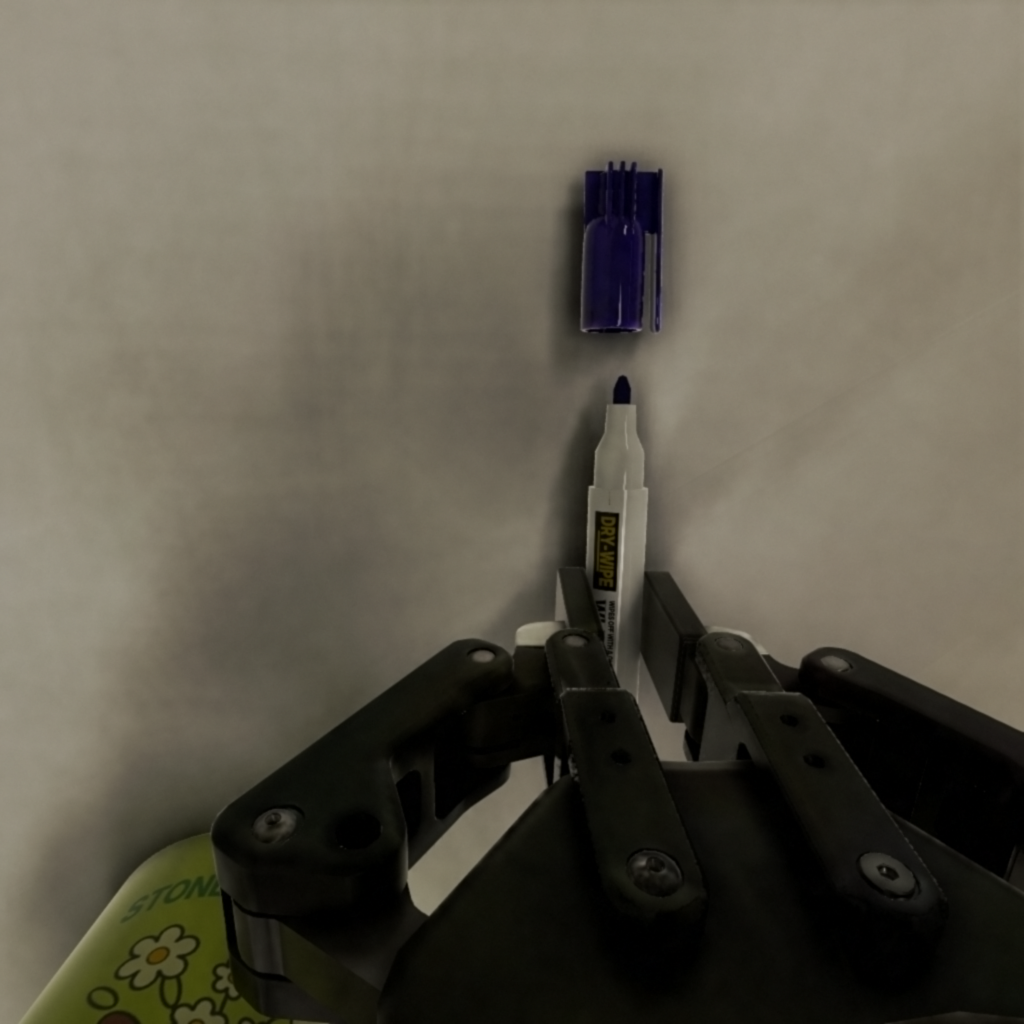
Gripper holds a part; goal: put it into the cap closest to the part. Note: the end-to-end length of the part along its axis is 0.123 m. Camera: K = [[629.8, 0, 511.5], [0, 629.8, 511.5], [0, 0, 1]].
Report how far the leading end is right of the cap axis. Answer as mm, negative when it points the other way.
3.3
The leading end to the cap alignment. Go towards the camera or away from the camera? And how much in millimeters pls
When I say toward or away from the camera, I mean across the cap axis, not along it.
Hard to tell from this view: somewhere between 6.0 mm towards and 6.0 mm away. A closer look or another angle would help.
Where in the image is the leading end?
(622, 374)
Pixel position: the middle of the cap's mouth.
(611, 330)
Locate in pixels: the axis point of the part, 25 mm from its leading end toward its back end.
(618, 473)
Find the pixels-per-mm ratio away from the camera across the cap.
0.4
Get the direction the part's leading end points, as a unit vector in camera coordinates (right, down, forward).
[0.02, -0.99, -0.12]
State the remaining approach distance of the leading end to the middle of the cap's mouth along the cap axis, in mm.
11.2 mm
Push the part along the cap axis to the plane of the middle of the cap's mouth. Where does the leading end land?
(624, 328)
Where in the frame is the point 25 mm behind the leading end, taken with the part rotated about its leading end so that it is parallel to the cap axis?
(618, 473)
